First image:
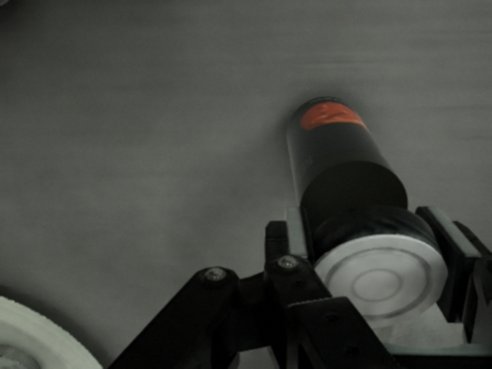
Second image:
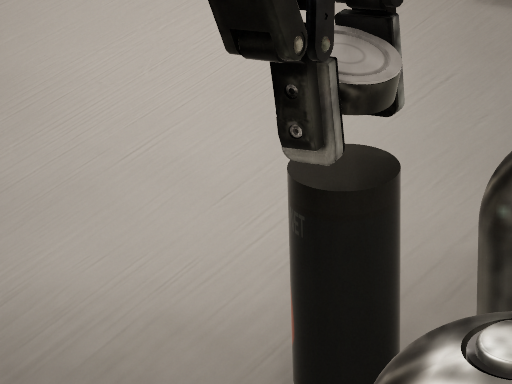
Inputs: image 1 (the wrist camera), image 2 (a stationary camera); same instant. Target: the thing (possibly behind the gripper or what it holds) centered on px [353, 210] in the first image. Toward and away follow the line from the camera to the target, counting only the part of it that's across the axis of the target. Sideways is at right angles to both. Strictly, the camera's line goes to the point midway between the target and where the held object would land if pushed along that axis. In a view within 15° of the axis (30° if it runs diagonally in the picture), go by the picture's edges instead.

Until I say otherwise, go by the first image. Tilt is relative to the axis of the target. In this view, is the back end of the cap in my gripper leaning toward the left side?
Yes

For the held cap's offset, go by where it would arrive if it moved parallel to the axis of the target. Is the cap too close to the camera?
Yes.

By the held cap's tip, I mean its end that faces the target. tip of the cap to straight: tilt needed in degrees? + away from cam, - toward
+11°

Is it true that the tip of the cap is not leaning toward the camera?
No

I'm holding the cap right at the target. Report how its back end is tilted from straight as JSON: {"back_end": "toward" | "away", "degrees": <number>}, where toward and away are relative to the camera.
{"back_end": "away", "degrees": 11}
